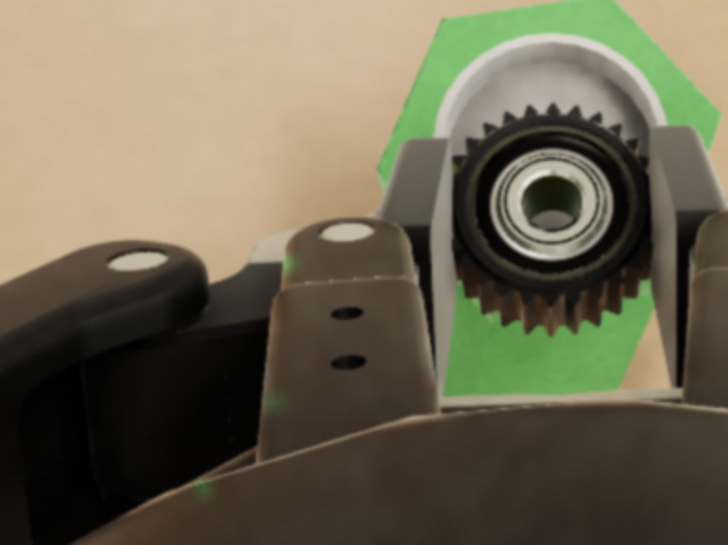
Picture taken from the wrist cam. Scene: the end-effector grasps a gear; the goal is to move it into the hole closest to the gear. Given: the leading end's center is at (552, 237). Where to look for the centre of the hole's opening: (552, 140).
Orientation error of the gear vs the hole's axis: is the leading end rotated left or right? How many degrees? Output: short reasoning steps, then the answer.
Leading end at (552, 237)
10 mm back along its center line: (551, 206)
If it were straight, that would be at (553, 215)
The difference has a component of 1.7 px left
At about 7.81 px/mm, that's 1.7 / 7.81 = 0.2 mm
Its back end leans asin(0.2 / 10) = 1° that way, so its leading end points right
Answer: 1 degree right

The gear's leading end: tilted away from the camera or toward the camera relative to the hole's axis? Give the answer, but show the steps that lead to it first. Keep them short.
If it were straight, the gear would be seen about 17° from end-on
It's seen about 23° from end-on
Its back end leans 23 - 17 = 6° away from the camera, so its leading end points toward the camera
Answer: toward

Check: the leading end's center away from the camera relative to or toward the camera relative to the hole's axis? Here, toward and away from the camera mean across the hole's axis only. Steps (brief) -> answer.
Leading end at (552, 237), hole at (552, 140)
Gap along the axis ≈ 9.7 mm
Pushed straight in, it lands at (551, 257)
Its miss has a component of 117.4 px toward the camera
Scale that way ≈ 6.65 px/mm
Offset = 117.4 / 6.65 = 17.7 mm
Answer: toward
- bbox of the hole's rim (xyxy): [443, 42, 659, 243]
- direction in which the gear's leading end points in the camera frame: [-0.06, 0.46, 0.89]
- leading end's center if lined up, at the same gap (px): (552, 115)
